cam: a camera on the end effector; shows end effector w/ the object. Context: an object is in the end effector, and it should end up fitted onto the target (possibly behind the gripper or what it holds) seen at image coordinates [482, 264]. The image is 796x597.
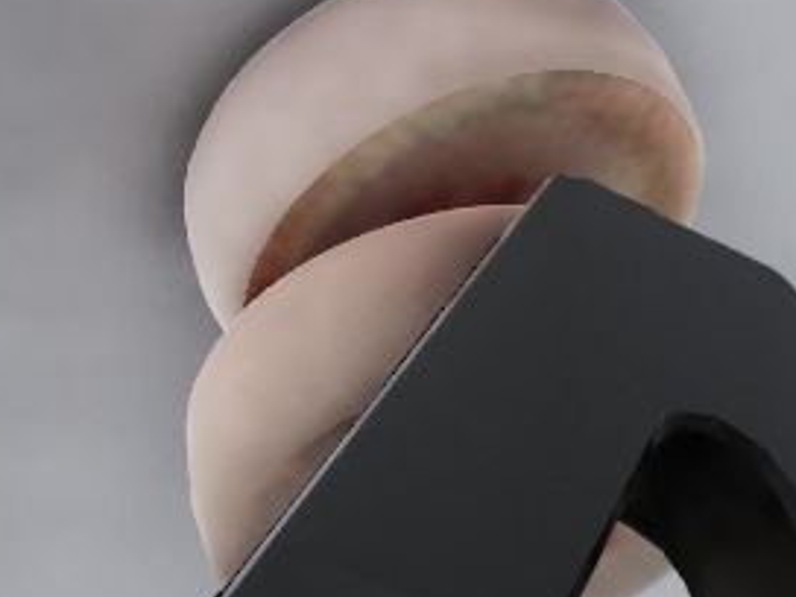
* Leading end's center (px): x=440, y=362
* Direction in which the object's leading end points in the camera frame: [-0.21, -0.68, 0.70]
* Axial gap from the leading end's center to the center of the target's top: 3.0 mm
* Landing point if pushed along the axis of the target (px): x=417, y=318

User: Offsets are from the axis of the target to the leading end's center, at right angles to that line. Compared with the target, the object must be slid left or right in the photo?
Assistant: Right

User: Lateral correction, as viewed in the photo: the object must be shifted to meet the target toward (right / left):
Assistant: Right

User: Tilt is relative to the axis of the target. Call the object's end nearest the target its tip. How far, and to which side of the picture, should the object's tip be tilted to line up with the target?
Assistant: 8.4° to the left

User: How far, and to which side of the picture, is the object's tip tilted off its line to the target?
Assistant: 8.4° to the right

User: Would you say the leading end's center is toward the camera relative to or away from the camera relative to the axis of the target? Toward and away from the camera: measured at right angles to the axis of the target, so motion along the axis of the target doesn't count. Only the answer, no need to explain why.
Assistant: Away
